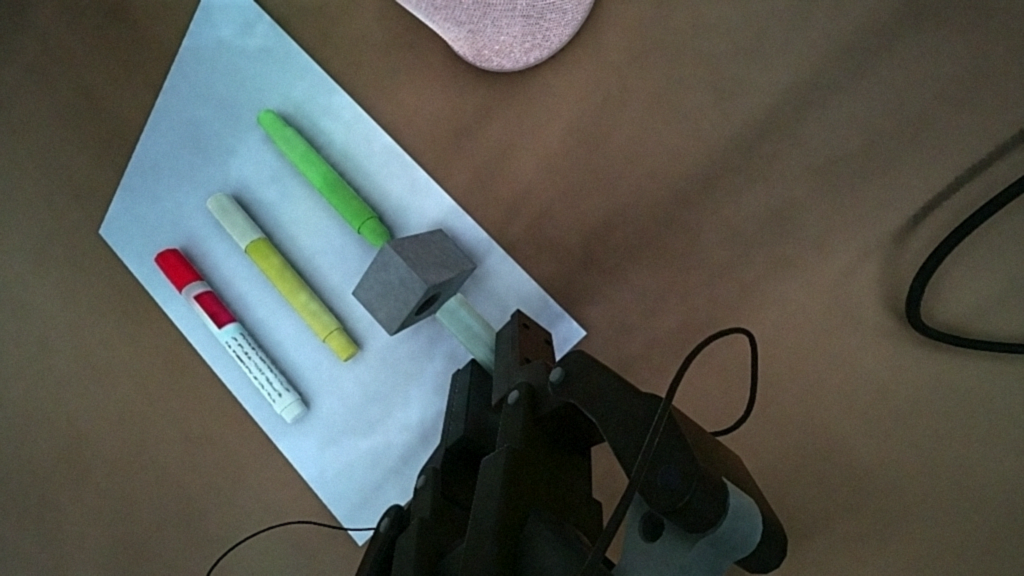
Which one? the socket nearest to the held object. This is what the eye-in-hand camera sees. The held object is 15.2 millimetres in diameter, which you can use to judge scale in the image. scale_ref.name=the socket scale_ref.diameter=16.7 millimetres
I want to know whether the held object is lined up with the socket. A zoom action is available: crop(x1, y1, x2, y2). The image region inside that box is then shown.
crop(400, 260, 520, 380)
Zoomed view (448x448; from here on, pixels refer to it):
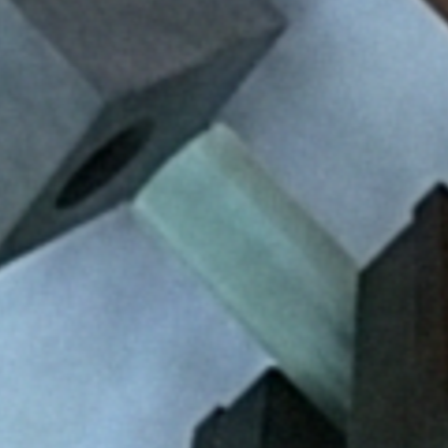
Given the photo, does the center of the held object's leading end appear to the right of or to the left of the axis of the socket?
Right
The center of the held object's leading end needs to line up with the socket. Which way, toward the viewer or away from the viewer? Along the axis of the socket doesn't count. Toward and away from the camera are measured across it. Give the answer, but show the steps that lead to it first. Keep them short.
Leading end at (177, 167), socket at (106, 163)
Gap along the axis ≈ 8.5 mm
Pushed straight in, it lands at (129, 117)
Its miss has a component of 18.5 px toward the viewer
Scale that way ≈ 1.91 px/mm
Offset = 18.5 / 1.91 = 9.7 mm
Answer: Away
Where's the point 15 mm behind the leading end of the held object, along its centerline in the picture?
(264, 257)
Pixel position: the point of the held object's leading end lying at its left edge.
(130, 211)
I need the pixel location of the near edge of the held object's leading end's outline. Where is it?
(170, 158)
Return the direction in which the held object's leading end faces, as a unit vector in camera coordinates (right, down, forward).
[-0.70, -0.71, 0.09]
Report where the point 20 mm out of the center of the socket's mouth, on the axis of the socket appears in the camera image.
(214, 278)
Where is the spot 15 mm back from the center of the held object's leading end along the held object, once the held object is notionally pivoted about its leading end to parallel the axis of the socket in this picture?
(263, 257)
